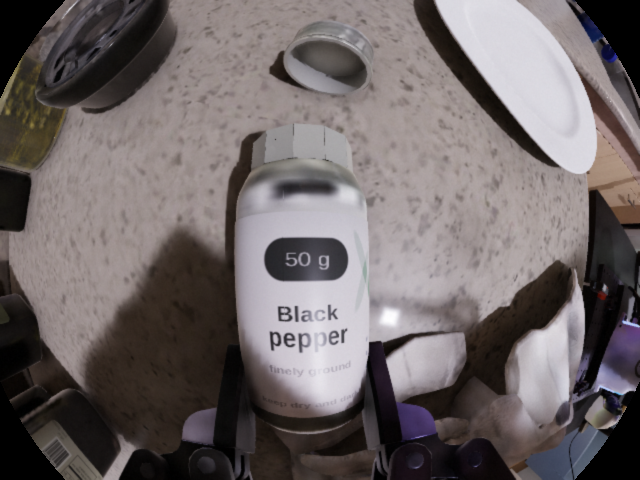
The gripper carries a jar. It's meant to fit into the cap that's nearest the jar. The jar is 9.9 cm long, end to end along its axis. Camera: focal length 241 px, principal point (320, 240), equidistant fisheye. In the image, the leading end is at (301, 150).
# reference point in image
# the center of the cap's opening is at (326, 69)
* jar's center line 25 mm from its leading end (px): (301, 214)
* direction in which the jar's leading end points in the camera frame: [-0.02, -0.99, 0.13]
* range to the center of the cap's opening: 12.2 cm
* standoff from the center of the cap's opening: 47.5 mm
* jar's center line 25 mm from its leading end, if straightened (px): (284, 214)
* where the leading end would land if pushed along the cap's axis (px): (329, 63)

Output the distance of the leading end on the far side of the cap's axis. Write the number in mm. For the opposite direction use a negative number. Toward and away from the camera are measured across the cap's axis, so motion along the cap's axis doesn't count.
-4.5

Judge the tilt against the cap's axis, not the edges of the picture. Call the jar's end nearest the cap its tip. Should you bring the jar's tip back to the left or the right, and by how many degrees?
The right, 14°

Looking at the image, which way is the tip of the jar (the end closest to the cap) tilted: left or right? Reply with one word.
left

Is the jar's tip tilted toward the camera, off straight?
No.

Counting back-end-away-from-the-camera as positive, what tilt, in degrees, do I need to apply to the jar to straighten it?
7 degrees
